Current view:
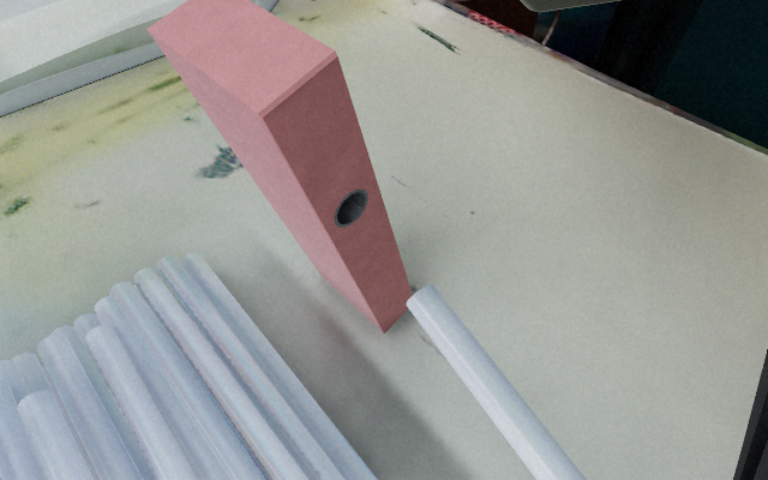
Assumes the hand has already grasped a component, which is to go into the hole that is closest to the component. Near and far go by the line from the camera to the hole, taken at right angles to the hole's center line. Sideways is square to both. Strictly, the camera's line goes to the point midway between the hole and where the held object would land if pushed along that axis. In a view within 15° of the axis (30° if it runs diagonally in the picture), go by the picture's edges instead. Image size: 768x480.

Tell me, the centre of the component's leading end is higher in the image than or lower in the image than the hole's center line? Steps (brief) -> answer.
Leading end at (419, 293), hole at (351, 208)
Gap along the axis ≈ 24.7 mm
Pushed straight in, it lands at (346, 233)
Its miss has a component of 22.3 px toward the bottom of the picture
Scale that way ≈ 4.1 px/mm
Offset = 22.3 / 4.1 = 5.4 mm
Answer: lower

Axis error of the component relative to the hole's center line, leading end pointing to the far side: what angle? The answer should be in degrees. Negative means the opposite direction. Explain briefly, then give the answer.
If it were straight, the component would be seen about 71° from end-on
It's seen about 79° from end-on
Its rear end leans 79 - 71 = 8° to the far side, so its leading end points to the near side
Answer: -8

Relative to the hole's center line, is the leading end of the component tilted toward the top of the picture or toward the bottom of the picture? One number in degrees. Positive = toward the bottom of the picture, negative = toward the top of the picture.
-13

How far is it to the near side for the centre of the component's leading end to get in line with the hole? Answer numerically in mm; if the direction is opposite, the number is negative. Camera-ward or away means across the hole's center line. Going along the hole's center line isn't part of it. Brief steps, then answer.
Leading end at (419, 293), hole at (351, 208)
Gap along the axis ≈ 24.7 mm
Pushed straight in, it lands at (346, 233)
Its miss has a component of 11.7 px to the far side
Scale that way ≈ 2.12 px/mm
Offset = 11.7 / 2.12 = 5.5 mm
Answer: +5.5

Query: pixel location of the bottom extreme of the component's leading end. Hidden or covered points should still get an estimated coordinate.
(405, 304)

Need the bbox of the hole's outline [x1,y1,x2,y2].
[337, 192, 365, 224]

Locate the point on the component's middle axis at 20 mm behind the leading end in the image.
(476, 368)

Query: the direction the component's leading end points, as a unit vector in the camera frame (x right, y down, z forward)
[-0.58, -0.75, 0.32]

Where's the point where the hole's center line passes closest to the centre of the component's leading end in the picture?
(428, 269)
